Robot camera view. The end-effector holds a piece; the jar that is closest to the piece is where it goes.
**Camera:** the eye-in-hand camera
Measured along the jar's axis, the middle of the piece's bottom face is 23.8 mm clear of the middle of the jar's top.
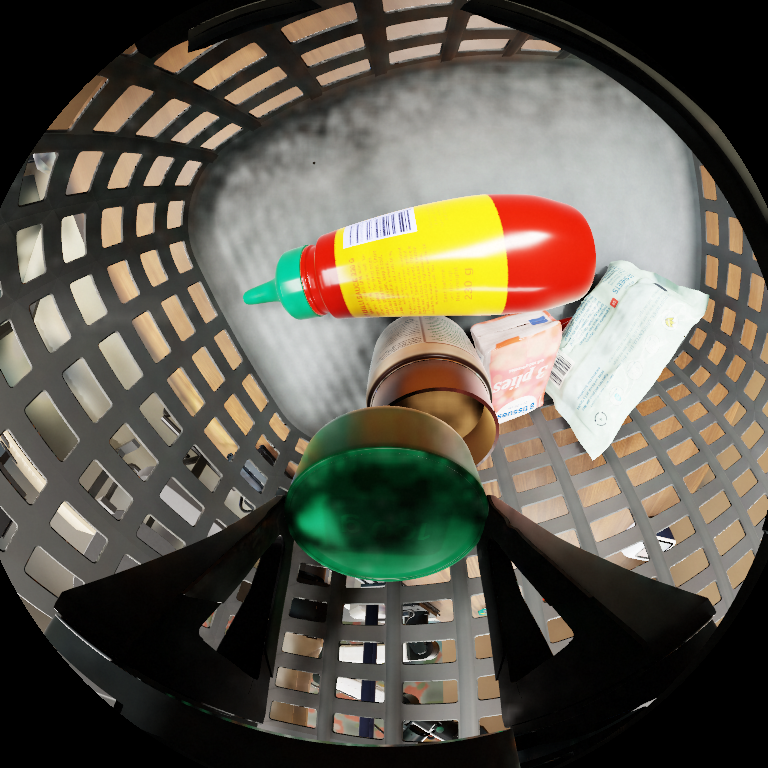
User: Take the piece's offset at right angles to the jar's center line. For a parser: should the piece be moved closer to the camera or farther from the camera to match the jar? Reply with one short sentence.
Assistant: It should be moved farther from the camera.

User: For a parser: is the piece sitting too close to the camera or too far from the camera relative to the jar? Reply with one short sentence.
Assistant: It is too close to the camera.

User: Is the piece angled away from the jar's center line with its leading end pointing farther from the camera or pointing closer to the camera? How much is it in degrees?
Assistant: farther, 12°

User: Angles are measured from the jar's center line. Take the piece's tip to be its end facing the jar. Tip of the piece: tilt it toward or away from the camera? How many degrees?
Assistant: Toward, 12°

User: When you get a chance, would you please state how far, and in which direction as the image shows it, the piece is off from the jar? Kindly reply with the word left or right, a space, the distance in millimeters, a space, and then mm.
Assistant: left 20.5 mm

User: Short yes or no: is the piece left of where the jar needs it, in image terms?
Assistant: Yes

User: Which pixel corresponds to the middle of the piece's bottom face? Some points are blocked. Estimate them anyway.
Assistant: (387, 484)

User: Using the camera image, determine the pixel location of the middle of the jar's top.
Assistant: (435, 442)

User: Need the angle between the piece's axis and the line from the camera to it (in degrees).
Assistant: 41°

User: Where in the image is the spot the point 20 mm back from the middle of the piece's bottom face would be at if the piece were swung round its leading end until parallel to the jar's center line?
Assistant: (385, 529)

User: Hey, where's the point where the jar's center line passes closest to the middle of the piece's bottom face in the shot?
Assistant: (440, 484)

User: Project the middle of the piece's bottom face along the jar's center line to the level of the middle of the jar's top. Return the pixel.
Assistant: (388, 441)
